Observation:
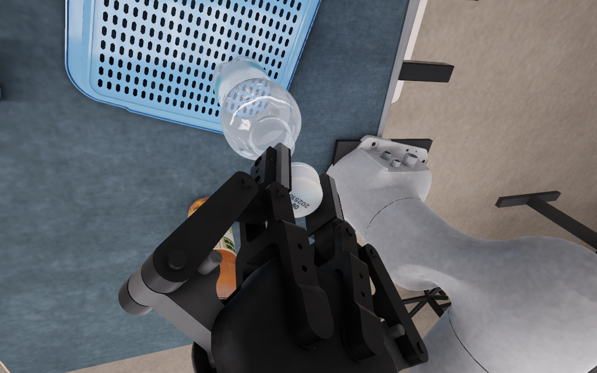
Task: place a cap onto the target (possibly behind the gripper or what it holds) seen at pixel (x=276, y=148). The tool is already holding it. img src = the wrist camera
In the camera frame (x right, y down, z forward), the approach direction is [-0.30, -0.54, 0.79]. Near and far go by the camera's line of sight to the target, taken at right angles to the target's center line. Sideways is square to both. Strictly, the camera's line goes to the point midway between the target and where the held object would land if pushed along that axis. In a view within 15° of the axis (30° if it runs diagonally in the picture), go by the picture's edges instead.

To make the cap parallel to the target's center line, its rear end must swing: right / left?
right
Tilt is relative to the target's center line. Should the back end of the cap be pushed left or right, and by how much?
Right, 9°
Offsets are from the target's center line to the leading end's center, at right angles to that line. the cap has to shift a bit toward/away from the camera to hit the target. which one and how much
toward, 10.9 mm
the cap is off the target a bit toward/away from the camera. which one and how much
away, 10.9 mm
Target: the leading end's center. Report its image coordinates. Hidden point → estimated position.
(294, 183)
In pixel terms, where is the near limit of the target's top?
(268, 132)
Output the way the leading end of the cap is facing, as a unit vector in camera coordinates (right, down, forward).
[-0.15, -0.58, 0.80]
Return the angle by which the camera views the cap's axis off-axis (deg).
36°
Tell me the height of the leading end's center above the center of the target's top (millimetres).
28.2 mm
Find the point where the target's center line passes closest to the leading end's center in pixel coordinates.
(288, 169)
